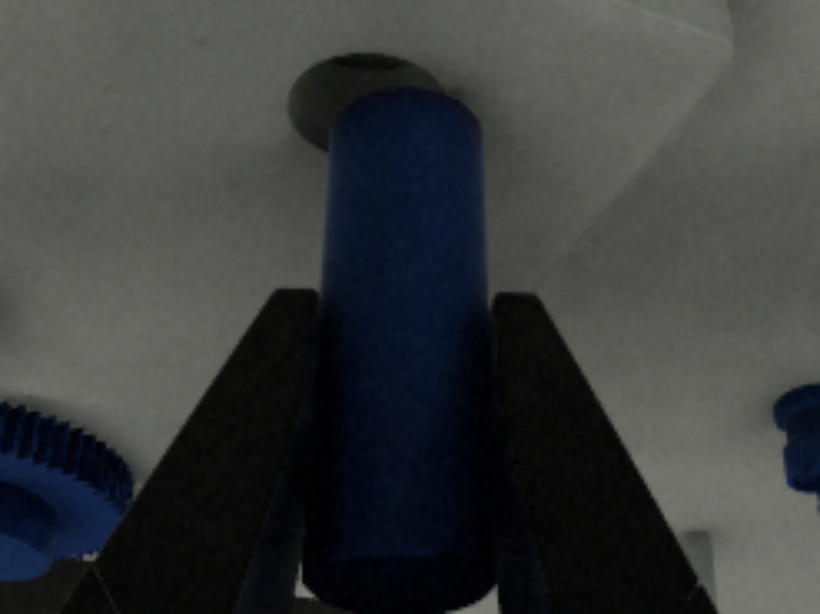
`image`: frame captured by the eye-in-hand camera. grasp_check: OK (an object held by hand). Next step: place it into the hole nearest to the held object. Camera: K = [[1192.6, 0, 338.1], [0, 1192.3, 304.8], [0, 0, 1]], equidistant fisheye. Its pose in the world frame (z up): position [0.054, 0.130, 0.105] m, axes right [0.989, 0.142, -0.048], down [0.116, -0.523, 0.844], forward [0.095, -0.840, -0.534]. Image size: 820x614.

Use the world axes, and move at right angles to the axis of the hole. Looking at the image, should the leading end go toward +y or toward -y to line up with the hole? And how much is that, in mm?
+y, 1 mm

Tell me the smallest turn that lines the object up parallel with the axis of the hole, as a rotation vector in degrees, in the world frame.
[1, 0, 0]

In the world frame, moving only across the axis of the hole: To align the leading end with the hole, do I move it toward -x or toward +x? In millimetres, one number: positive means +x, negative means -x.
-4

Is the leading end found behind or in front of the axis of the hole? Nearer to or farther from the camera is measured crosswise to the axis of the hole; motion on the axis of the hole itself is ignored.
behind

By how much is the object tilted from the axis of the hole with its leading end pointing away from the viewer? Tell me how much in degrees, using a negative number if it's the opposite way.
1.3

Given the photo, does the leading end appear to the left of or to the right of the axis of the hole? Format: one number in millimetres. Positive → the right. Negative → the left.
4

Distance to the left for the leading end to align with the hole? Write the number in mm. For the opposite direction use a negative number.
4

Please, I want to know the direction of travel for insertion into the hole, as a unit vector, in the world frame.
[0.00, 0.00, -1.00]
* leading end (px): [406, 136]
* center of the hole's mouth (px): [368, 110]
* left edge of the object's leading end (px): [329, 134]
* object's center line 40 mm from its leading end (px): [401, 484]
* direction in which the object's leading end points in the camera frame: [0.04, -0.83, 0.55]
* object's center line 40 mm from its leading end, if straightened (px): [398, 488]
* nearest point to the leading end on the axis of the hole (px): [367, 122]
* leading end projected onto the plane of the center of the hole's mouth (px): [406, 124]
